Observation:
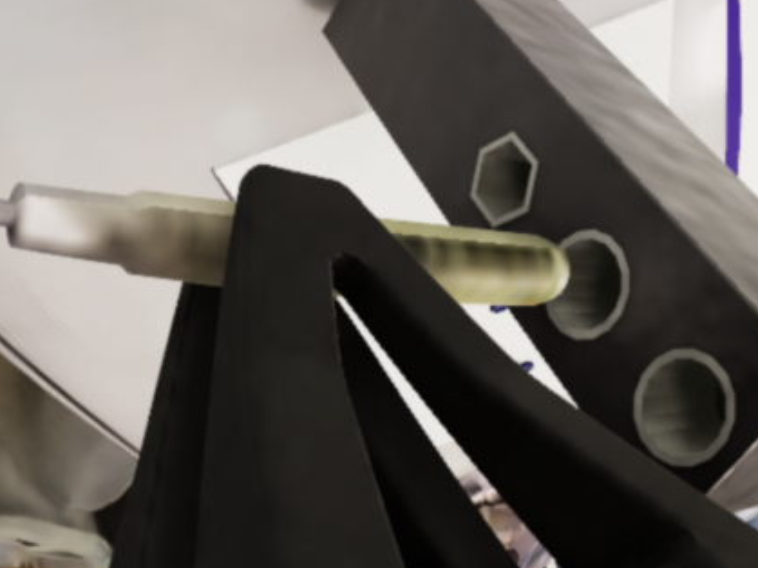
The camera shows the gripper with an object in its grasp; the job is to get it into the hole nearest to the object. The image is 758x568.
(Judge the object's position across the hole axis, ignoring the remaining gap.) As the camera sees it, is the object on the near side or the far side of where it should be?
the far side
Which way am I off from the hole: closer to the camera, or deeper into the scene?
Deeper into the scene.
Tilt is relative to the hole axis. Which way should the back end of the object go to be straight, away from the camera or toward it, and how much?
Away from the camera, 3 degrees.
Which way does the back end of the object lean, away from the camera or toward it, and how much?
Toward the camera, 3 degrees.
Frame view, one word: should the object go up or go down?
down
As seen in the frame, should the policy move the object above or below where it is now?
Below
